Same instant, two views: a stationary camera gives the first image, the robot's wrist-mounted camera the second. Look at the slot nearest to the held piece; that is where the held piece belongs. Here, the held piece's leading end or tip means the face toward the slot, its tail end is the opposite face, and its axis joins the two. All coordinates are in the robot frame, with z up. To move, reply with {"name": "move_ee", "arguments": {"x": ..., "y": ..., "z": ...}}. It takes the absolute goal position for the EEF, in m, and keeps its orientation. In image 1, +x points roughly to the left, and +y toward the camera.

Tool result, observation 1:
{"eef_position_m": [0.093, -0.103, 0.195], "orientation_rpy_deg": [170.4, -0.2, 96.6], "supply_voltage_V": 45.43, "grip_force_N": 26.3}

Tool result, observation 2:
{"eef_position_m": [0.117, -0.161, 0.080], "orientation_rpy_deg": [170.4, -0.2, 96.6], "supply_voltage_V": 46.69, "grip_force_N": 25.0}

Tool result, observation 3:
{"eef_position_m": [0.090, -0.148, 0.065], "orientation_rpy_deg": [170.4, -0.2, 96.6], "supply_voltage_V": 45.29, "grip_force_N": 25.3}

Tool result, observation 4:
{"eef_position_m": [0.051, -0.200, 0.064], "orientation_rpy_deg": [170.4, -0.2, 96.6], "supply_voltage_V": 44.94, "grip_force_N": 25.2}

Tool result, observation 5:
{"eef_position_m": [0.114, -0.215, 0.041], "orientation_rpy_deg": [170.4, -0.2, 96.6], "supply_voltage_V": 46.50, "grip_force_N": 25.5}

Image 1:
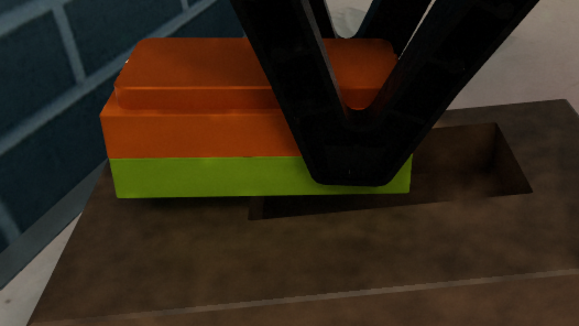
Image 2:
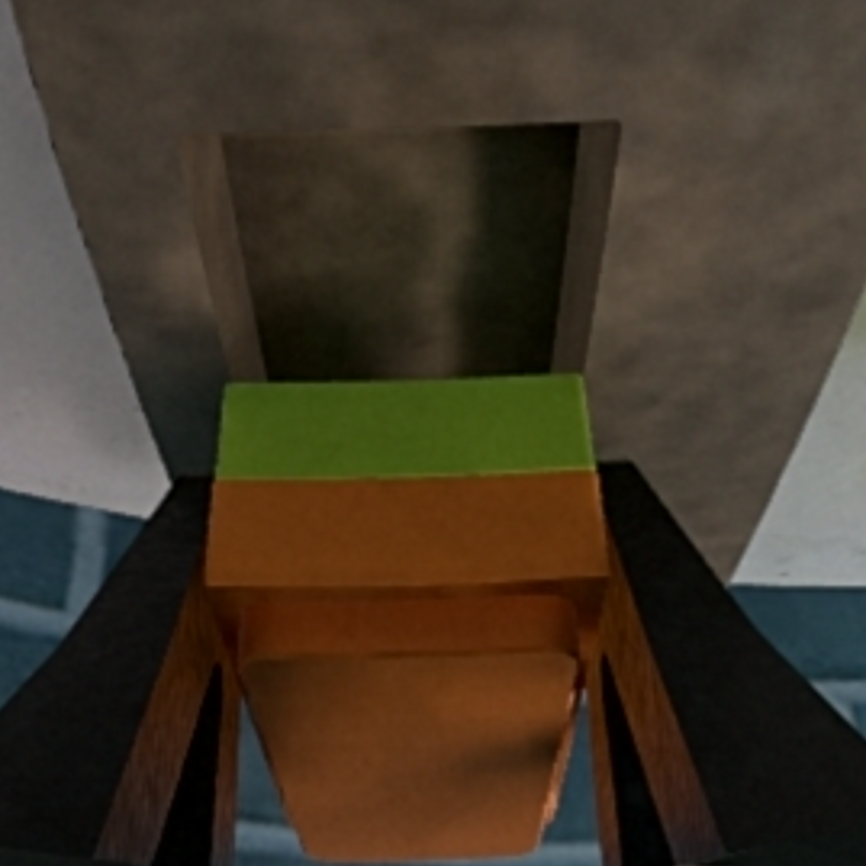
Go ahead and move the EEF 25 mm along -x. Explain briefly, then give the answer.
Now at [0.114, -0.215, 0.041]
Move by [-0.025, 0.000, 0.000]
x: 0.114 - 0.025 = 0.089
y: -0.215 + 0.000 = -0.215
z: 0.041 + 0.000 = 0.041
Answer: {"name": "move_ee", "arguments": {"x": 0.089, "y": -0.215, "z": 0.041}}

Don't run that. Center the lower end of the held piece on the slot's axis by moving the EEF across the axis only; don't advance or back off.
{"name": "move_ee", "arguments": {"x": 0.087, "y": -0.218, "z": 0.041}}

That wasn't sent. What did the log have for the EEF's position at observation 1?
[0.093, -0.103, 0.195]
